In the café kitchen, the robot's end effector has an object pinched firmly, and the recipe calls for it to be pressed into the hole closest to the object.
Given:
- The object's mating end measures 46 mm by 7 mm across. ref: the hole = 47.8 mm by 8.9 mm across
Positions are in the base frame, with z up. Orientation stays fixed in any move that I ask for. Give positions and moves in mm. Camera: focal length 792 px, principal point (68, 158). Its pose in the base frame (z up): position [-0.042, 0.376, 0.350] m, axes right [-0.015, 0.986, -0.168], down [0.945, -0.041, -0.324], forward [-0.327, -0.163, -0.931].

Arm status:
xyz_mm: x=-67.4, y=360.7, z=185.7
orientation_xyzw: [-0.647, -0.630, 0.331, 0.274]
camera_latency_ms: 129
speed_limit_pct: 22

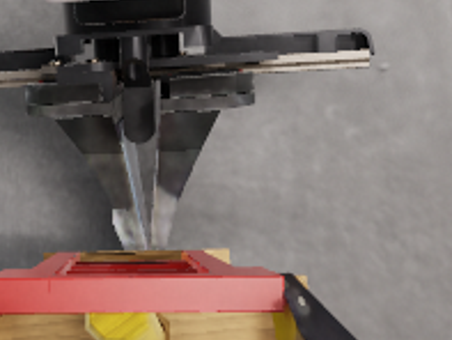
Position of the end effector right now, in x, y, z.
x=-67.4, y=360.7, z=185.7

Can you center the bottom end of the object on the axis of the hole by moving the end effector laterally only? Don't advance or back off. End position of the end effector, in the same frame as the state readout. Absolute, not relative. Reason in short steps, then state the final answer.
Now at x=-67.4, y=360.7, z=185.7
Move by x=1.7, y=0.6, z=0.0
x: -67.4 + 1.7 = -65.7
y: 360.7 + 0.6 = 361.3
z: 185.7 + 0.0 = 185.7
So: x=-65.7, y=361.3, z=185.7

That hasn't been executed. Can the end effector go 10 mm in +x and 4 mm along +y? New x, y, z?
x=-57.4, y=364.7, z=185.7

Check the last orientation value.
[-0.647, -0.630, 0.331, 0.274]
